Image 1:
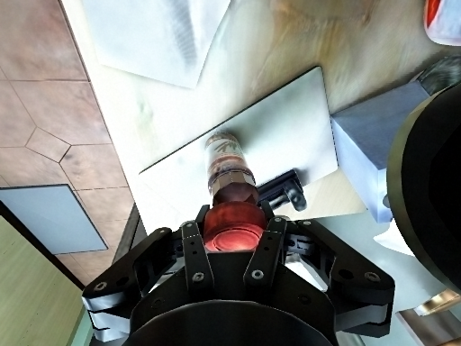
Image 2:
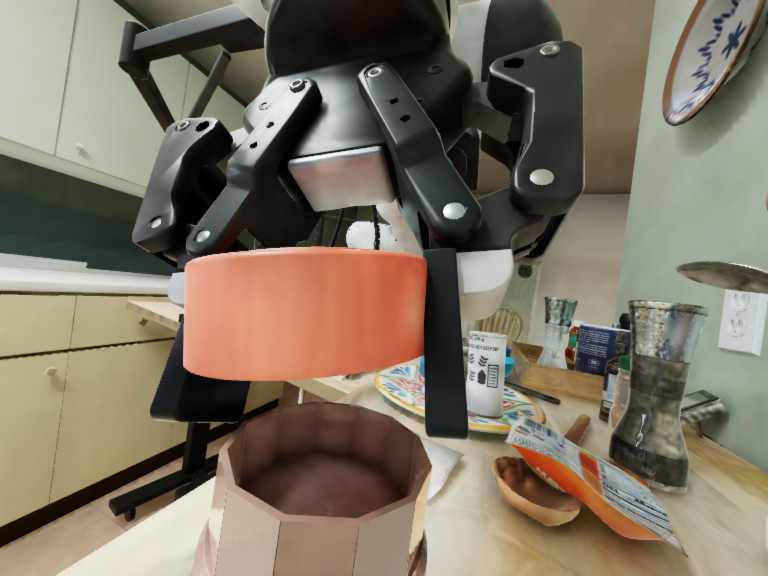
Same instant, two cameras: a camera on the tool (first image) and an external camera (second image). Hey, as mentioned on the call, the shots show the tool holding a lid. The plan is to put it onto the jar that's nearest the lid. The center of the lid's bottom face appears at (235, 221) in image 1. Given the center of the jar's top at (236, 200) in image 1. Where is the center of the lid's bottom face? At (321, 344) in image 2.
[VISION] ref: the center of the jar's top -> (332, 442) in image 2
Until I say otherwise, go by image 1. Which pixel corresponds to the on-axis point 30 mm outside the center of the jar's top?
(242, 224)

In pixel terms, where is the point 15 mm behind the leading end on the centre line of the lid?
(235, 236)

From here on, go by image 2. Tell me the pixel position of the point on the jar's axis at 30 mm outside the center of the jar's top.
(349, 322)

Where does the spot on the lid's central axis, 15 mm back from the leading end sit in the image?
(319, 283)

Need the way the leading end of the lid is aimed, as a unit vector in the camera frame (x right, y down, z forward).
[0.04, 1.00, -0.01]

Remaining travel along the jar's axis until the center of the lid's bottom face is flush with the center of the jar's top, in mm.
23.6 mm

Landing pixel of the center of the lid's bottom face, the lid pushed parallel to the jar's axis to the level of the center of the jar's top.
(307, 440)

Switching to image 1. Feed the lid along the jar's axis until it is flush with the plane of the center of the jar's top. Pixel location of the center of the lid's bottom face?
(230, 202)

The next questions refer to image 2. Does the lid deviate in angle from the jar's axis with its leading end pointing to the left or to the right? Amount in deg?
10° right

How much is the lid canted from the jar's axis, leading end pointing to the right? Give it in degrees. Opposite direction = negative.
10

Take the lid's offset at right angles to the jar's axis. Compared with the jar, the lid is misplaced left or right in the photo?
Left

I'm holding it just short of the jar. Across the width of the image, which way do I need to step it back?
To the right.
